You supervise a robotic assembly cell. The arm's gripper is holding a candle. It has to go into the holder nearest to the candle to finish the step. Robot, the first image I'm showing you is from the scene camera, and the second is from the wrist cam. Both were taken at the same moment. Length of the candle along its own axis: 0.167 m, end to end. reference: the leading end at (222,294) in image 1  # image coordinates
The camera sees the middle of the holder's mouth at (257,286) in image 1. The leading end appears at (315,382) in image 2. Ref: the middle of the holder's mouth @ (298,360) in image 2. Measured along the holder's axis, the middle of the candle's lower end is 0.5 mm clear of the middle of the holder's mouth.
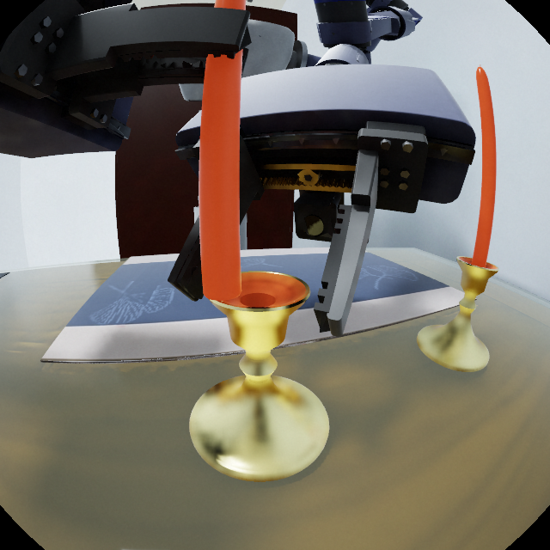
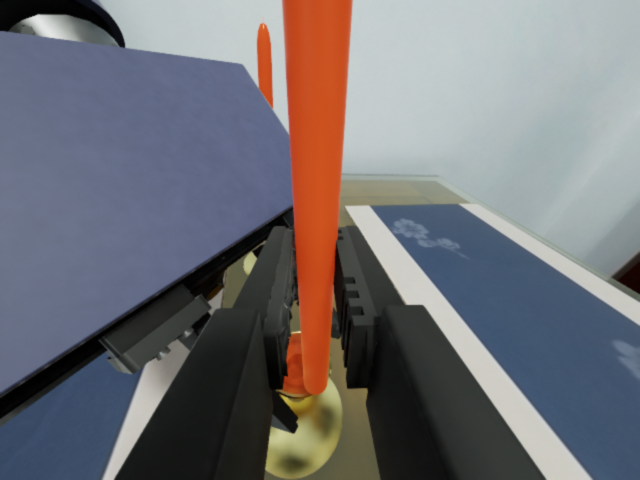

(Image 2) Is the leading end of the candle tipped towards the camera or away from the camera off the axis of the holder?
Away
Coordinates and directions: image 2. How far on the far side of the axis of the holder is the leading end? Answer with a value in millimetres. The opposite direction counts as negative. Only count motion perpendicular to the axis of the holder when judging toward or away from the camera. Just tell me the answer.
-10.0
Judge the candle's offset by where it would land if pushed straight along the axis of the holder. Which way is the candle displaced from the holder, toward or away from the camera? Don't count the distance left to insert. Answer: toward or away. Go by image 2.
toward
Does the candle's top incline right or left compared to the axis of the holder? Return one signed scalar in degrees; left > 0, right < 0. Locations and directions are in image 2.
+4.3
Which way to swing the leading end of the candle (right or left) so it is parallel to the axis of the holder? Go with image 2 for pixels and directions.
Left
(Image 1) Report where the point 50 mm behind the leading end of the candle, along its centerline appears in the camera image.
(220,126)
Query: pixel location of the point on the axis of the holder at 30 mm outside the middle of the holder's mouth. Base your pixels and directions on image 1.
(259,194)
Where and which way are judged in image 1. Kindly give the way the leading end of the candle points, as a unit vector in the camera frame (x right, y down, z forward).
[0.00, 0.97, 0.24]
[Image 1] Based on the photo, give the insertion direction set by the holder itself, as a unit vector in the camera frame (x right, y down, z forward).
[-0.03, 0.95, 0.31]
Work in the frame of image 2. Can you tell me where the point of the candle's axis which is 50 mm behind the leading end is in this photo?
(315,321)
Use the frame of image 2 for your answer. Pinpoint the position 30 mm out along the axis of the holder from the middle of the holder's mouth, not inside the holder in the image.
(301,326)
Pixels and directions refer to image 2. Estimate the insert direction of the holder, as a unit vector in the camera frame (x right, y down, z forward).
[-0.09, 0.81, 0.57]
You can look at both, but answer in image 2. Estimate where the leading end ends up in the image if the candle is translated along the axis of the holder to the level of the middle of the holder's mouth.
(315,382)
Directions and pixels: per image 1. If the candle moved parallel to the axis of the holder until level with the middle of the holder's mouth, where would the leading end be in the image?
(222,296)
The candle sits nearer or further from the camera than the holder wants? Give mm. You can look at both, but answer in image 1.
Nearer, 8.3 mm.
